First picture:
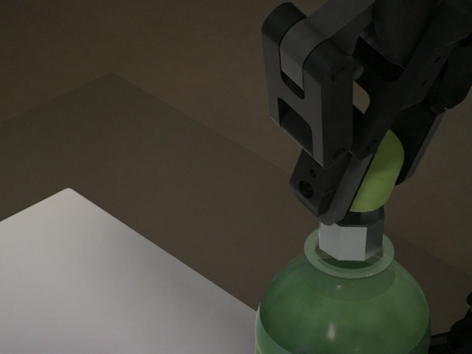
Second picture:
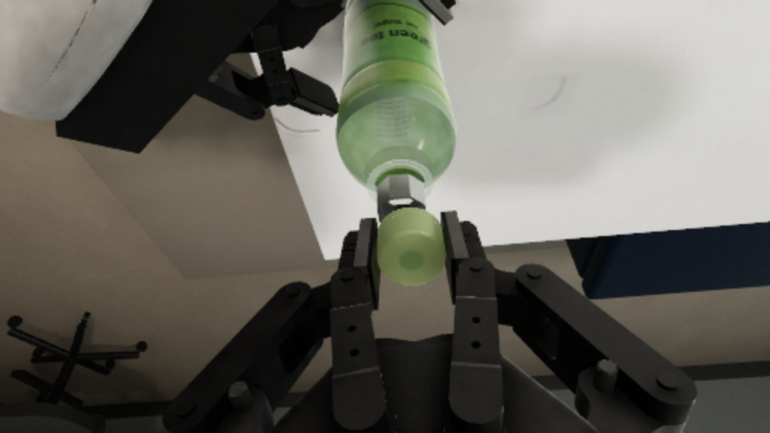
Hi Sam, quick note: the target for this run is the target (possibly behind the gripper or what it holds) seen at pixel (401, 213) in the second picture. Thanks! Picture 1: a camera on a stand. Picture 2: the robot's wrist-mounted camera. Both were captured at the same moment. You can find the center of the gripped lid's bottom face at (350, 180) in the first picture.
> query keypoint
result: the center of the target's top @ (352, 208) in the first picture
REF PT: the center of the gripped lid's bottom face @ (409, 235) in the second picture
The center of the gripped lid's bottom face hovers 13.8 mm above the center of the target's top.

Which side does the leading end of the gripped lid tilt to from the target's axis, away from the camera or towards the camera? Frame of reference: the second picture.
away
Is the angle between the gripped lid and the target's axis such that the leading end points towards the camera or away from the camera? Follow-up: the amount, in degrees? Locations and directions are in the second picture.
16.9° away
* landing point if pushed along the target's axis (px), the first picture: (347, 212)
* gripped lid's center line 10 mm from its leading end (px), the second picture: (410, 248)
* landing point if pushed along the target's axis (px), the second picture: (408, 212)
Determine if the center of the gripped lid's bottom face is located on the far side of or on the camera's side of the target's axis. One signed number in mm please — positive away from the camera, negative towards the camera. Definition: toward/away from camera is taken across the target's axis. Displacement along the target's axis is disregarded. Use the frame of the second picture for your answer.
-0.5
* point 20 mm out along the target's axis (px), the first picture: (356, 161)
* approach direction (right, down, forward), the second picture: [-0.03, -0.75, 0.66]
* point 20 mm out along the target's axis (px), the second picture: (404, 247)
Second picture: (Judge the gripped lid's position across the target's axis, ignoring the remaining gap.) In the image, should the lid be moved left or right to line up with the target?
Left
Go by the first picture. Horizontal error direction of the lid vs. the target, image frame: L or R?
L
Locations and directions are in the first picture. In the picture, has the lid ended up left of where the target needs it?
Yes
